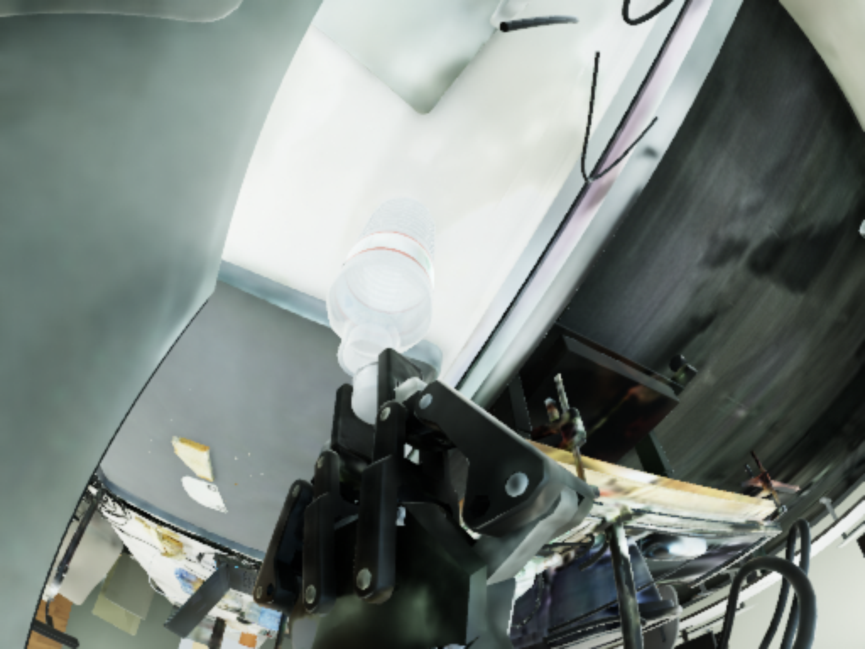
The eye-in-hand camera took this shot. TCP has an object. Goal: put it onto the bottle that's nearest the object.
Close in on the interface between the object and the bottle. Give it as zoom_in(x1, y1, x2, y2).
zoom_in(330, 280, 500, 450)
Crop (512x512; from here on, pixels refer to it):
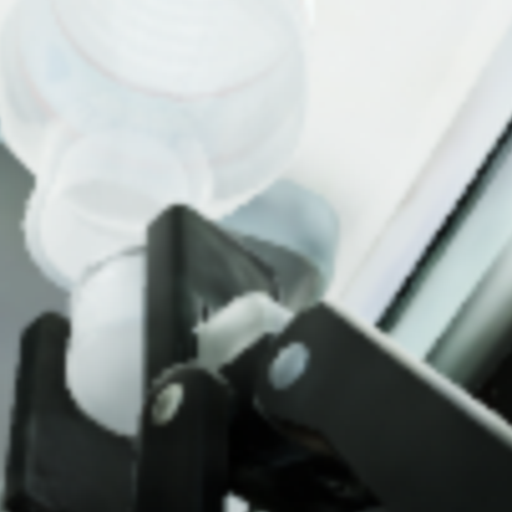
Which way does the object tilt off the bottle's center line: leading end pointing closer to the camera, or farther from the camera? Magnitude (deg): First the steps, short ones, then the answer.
If it were straight, the object would be seen about 43° from end-on
It's seen about 40° from end-on
Its back end leans 43 - 40 = 3° closer to the camera, so its leading end points farther from the camera
Answer: farther, 3 degrees
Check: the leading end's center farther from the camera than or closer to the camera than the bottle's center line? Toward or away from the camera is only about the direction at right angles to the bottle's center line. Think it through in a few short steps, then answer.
Leading end at (156,309), bottle at (109,239)
Gap along the axis ≈ 3.8 mm
Pushed straight on, it lands at (160,293)
Its miss has a component of 41.6 px farther from the camera
Scale that way ≈ 4.85 px/mm
Offset = 41.6 / 4.85 = 8.6 mm
Answer: farther
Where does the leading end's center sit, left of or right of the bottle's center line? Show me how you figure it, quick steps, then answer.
Leading end at (156,309), bottle at (109,239)
Gap along the axis ≈ 3.8 mm
Pushed straight on, it lands at (160,293)
Its miss has a component of 61.4 px right
Scale that way ≈ 6.38 px/mm
Offset = 61.4 / 6.38 = 9.6 mm
Answer: right
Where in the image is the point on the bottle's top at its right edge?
(179,255)
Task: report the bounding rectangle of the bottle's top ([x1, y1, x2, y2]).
[39, 180, 179, 293]
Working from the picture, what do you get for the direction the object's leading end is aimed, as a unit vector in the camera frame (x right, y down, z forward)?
[-0.06, -0.52, 0.85]
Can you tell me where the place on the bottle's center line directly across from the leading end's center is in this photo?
(105,255)
